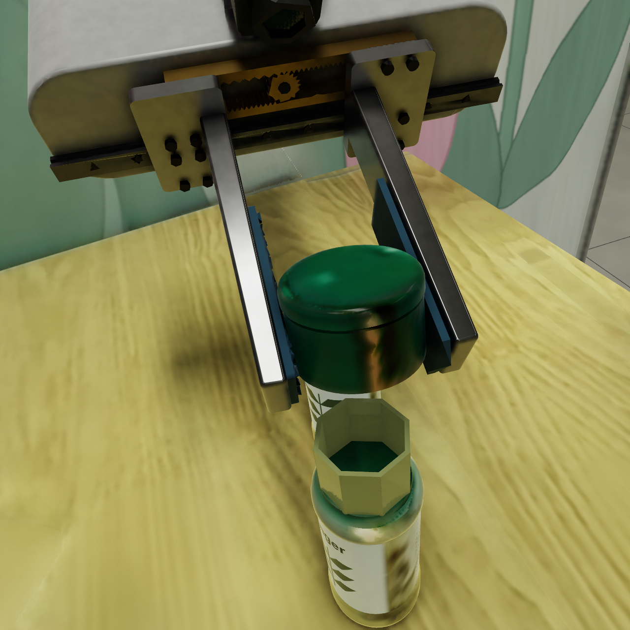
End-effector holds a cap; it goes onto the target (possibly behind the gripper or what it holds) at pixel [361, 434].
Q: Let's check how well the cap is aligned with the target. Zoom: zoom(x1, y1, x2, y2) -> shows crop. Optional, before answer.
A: zoom(150, 180, 530, 560)
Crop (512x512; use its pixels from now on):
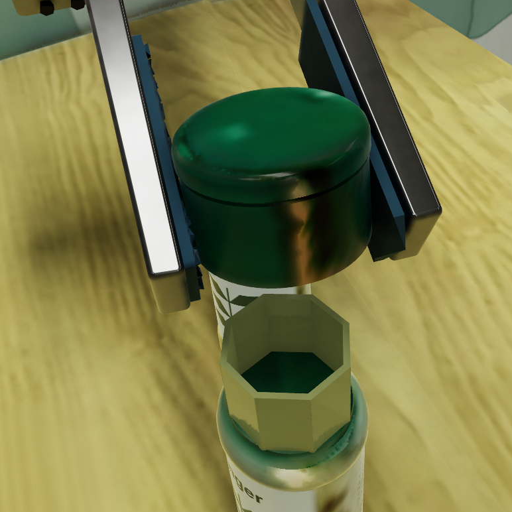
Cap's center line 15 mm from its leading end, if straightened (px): (276, 171)

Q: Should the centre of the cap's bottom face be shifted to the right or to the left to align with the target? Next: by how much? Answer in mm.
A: 1.0 mm left
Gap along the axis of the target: 27.1 mm

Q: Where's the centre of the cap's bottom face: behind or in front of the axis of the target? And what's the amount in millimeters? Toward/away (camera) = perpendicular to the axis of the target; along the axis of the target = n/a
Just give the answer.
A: 5.8 mm behind

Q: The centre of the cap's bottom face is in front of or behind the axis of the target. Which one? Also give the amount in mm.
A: 5.8 mm behind
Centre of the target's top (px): (284, 343)

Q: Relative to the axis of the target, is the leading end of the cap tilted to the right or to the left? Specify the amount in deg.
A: 2° right
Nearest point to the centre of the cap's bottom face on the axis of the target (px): (277, 253)
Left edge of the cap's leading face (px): (192, 241)
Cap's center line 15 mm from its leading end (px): (272, 165)
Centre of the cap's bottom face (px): (280, 231)
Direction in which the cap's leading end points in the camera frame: [0.14, 0.85, 0.51]
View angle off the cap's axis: 54°

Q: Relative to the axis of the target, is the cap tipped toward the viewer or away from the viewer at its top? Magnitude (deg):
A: 9° away

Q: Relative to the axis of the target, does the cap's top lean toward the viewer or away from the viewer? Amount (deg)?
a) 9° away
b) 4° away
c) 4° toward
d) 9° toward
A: a
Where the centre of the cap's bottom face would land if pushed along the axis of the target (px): (288, 321)
